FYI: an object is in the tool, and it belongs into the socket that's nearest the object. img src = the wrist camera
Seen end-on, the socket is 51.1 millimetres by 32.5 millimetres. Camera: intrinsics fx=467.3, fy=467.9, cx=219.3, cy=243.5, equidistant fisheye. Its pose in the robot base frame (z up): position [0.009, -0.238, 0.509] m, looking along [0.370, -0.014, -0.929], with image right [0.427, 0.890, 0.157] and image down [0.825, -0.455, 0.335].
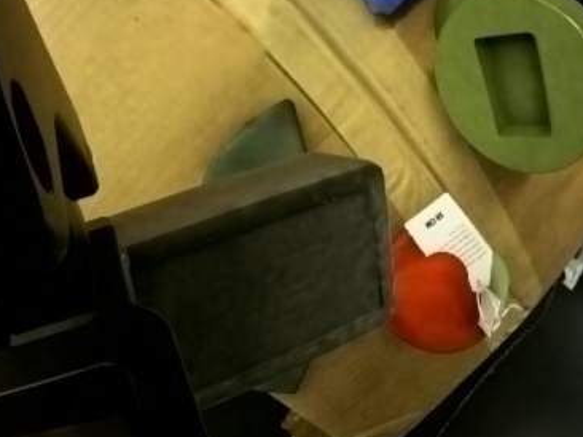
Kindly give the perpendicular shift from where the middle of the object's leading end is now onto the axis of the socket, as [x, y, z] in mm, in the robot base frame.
[-1.2, 0.9, 2.0]
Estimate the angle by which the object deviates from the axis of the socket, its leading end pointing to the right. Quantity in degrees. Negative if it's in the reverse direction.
+16
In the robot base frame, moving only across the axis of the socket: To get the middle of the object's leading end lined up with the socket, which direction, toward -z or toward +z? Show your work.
Move to the right ≈ 0.9 mm, along [0.65, 0.30, 0.70]
Move toward the bottom of the picture ≈ -2.4 mm, along [0.76, -0.26, -0.60]
z: 0.9 × 0.7 + -2.4 × -0.6 = 2.1 mm
Answer: +z
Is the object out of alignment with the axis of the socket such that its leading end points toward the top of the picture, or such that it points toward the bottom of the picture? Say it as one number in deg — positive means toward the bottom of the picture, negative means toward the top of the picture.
+2
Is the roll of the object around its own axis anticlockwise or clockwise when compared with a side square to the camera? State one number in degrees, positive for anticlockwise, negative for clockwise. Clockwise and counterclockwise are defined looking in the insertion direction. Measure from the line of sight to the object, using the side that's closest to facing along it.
-27
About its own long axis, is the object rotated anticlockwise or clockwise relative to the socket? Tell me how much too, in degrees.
1° clockwise
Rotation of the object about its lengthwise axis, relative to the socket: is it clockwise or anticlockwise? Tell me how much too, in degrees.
1° clockwise
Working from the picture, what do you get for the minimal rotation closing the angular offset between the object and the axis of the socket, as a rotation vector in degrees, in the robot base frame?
[-11, 5, 11]
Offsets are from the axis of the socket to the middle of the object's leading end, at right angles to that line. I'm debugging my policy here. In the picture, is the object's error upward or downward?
Downward
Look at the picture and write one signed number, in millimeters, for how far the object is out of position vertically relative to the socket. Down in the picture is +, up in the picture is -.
+2.4 mm
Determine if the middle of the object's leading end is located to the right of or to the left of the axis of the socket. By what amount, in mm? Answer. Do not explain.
0.9 mm left
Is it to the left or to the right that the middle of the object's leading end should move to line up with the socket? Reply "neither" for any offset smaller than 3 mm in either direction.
neither
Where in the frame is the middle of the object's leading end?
(362, 232)
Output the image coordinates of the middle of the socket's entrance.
(515, 87)
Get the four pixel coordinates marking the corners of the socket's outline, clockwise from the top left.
(472, 38), (533, 31), (554, 138), (497, 136)
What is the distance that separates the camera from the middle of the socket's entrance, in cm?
23.7 cm
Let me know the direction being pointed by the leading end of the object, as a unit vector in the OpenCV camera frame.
[0.91, -0.34, 0.26]
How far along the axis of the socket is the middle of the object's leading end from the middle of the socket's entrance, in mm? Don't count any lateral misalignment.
124.2 mm
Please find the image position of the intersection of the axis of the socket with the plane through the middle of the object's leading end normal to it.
(366, 229)
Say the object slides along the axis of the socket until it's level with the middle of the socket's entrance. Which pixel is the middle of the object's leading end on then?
(511, 90)
